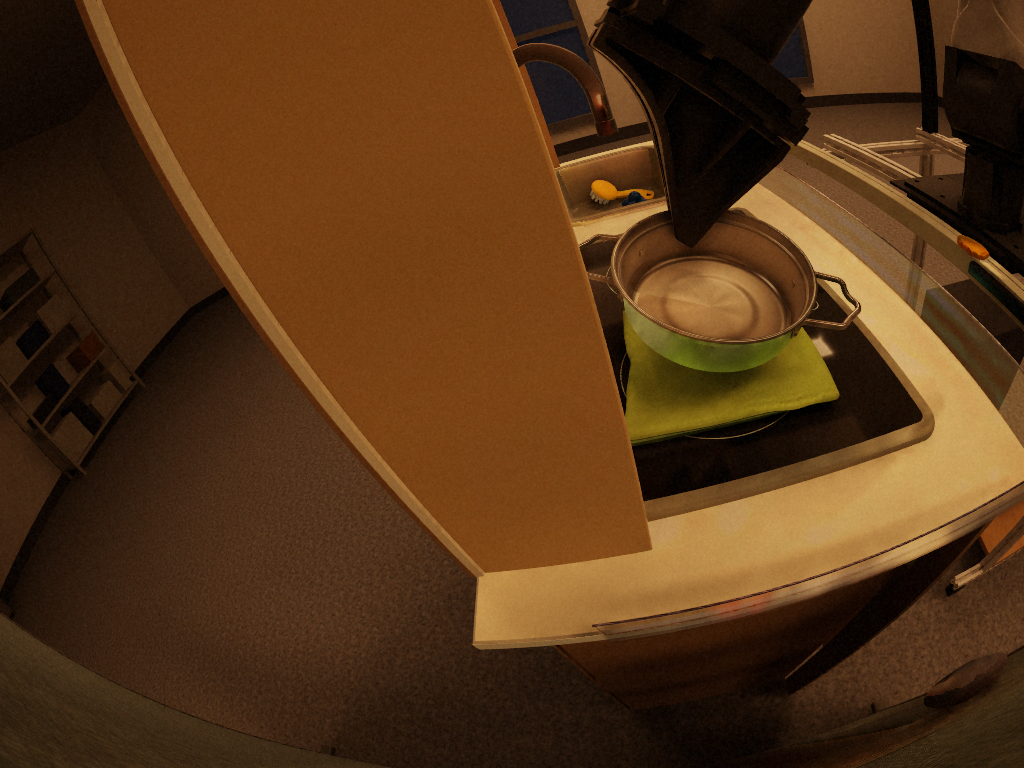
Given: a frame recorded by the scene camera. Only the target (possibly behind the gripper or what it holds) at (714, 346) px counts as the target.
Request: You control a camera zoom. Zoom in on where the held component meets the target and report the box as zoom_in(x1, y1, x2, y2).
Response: zoom_in(530, 130, 910, 510)
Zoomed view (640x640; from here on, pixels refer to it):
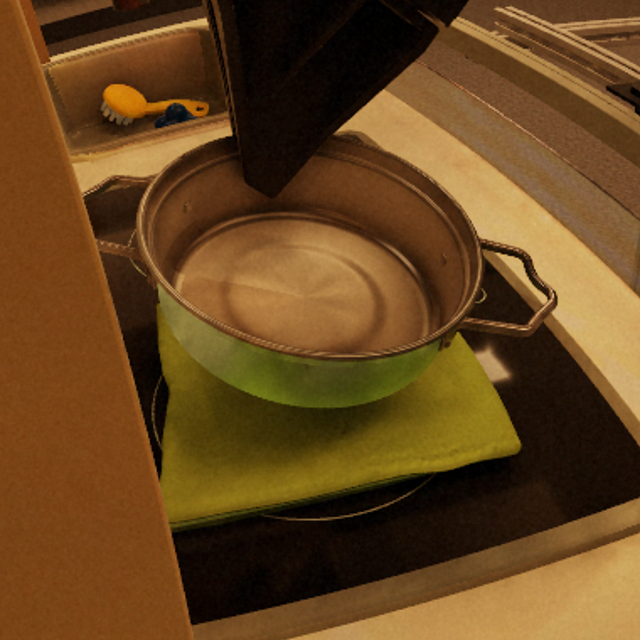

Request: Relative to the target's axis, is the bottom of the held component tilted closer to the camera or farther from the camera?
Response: farther

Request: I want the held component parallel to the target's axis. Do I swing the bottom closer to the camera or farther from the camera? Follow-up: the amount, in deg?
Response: closer, 9°

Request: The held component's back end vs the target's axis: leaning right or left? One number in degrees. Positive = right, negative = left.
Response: 10

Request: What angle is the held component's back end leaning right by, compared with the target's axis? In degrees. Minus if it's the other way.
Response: 10

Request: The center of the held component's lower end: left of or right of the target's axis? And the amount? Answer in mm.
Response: left, 0.7 mm

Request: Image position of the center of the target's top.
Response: (309, 363)

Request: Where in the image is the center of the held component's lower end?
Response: (302, 300)

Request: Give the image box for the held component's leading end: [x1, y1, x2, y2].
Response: [167, 215, 434, 410]

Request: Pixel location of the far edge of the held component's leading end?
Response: (297, 215)

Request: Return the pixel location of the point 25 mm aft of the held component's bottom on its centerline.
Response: (311, 235)

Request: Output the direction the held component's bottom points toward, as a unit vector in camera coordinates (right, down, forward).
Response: [0.21, 0.60, 0.77]

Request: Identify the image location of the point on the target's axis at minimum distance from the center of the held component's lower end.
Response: (305, 303)

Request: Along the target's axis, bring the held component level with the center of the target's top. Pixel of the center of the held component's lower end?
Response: (307, 361)
